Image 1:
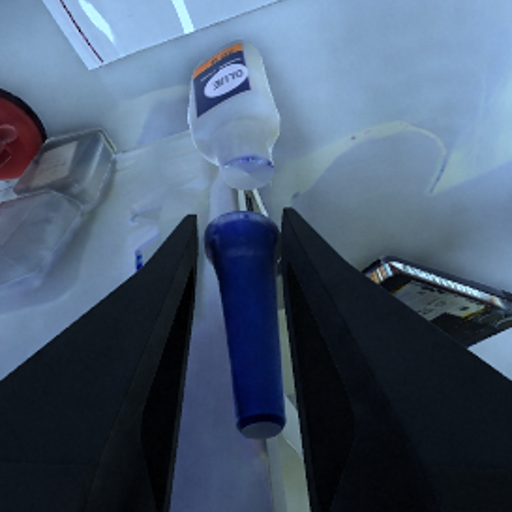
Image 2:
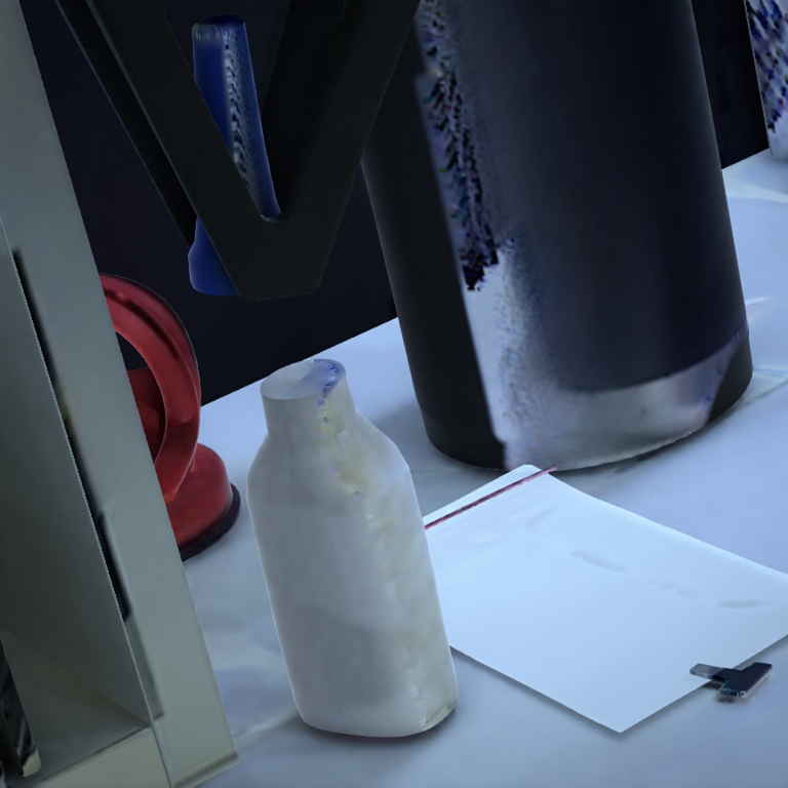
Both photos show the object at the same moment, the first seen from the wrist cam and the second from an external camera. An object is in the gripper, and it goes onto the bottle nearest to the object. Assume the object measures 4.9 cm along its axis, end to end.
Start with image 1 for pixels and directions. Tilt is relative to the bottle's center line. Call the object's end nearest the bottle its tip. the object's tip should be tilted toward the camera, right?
yes
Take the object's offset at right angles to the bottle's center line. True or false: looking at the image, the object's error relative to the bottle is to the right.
False
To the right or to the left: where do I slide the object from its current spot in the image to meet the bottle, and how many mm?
To the right, 4.5 mm
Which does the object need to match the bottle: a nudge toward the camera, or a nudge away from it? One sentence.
It needs a nudge toward the camera.
